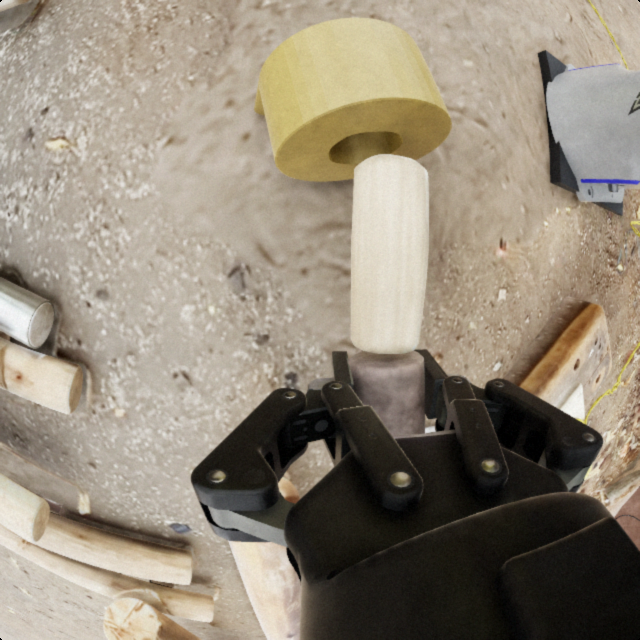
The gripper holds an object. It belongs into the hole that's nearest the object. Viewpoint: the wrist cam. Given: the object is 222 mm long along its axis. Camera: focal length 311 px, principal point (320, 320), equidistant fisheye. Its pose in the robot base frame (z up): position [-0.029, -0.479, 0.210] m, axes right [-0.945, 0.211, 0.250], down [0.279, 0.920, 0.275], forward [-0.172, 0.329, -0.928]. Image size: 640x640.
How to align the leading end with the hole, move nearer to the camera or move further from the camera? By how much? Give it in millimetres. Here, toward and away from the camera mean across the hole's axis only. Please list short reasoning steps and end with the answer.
Leading end at (388, 164), hole at (365, 148)
Gap along the axis ≈ 13.4 mm
Pushed straight in, it lands at (381, 142)
Its miss has a component of 2.4 px nearer to the camera
Scale that way ≈ 0.75 px/mm
Offset = 2.4 / 0.75 = 3.2 mm
=> further, 3.2 mm
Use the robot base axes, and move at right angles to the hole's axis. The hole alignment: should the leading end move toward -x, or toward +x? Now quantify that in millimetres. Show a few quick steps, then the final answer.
Move to the right ≈ -9.0 mm, along [-0.88, -0.07, 0.46]
Move further from the camera ≈ 3.2 mm, along [-0.46, 0.23, -0.86]
x: -9.0 × -0.88 + 3.2 × -0.46 = 6.4 mm
=> +x, 6.4 mm
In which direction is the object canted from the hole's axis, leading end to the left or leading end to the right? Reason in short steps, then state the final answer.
Leading end at (388, 164)
50 mm back along its center line: (391, 261)
If it were straight, that would be at (413, 259)
The difference has a component of 21.6 px to the left
At about 2.04 px/mm, that's 21.6 / 2.04 = 10.6 mm
Its tail end leans asin(10.6 / 50) = 12° that way, so its leading end points to the right
=> right
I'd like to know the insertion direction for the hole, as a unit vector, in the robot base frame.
[-0.05, -0.97, -0.24]
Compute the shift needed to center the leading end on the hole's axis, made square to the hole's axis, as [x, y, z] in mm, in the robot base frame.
[6.5, 1.4, -6.9]
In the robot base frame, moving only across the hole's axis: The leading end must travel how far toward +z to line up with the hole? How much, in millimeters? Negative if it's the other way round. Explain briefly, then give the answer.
Move to the right ≈ -9.0 mm, along [-0.88, -0.07, 0.46]
Move further from the camera ≈ 3.2 mm, along [-0.46, 0.23, -0.86]
z: -9.0 × 0.46 + 3.2 × -0.86 = -6.9 mm
=> -6.9
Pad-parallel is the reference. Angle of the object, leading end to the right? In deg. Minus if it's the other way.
0
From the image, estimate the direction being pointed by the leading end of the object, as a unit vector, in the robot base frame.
[-0.25, -0.95, -0.17]
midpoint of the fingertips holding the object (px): (379, 365)
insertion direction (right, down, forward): [-0.22, -0.97, -0.09]
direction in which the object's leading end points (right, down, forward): [0.00, -0.99, -0.11]
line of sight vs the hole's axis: 67°
